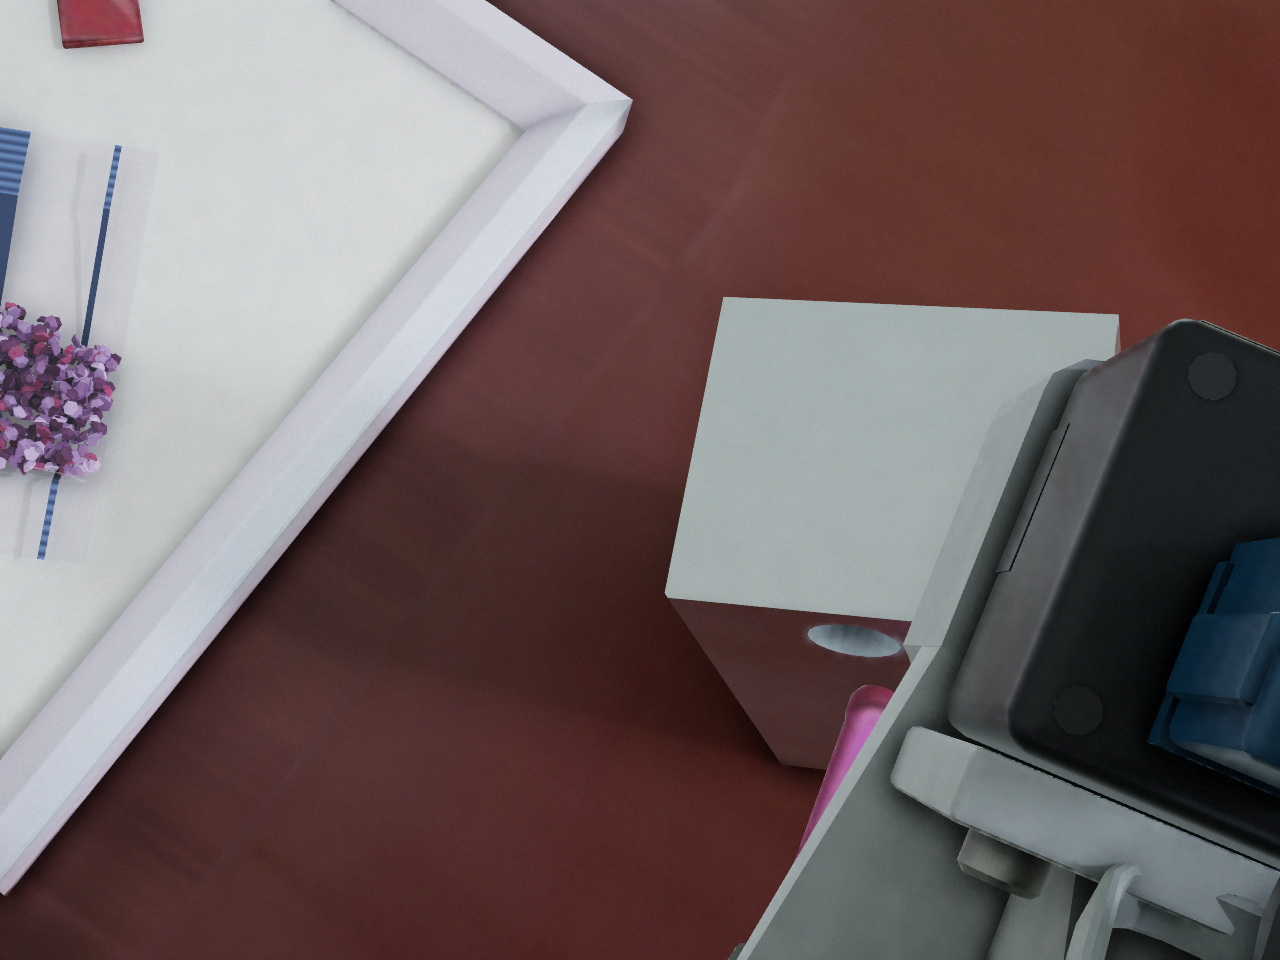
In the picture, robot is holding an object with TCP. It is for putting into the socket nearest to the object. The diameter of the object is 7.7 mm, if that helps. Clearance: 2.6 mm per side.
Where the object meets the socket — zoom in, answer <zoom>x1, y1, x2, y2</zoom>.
<zoom>750, 520, 1000, 770</zoom>
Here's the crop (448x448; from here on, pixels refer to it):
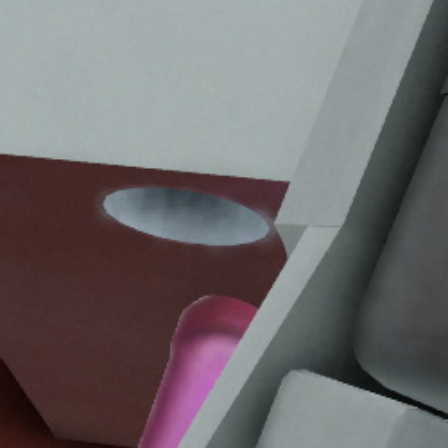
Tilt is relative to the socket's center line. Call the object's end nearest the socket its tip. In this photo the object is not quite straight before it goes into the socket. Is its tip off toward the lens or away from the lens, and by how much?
Away from the lens, 7°
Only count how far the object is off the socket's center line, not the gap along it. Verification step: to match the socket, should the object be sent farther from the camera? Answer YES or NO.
NO
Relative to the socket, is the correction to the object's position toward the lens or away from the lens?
Toward the lens
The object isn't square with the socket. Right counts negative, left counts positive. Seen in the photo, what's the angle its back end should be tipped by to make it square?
-10°
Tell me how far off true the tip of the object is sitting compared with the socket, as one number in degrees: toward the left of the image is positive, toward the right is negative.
-10°
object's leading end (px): (234, 314)
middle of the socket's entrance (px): (185, 216)
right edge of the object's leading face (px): (282, 330)
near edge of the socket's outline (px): (189, 190)
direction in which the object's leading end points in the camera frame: [0.36, -0.82, 0.45]
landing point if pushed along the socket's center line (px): (246, 234)
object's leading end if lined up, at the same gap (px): (173, 296)
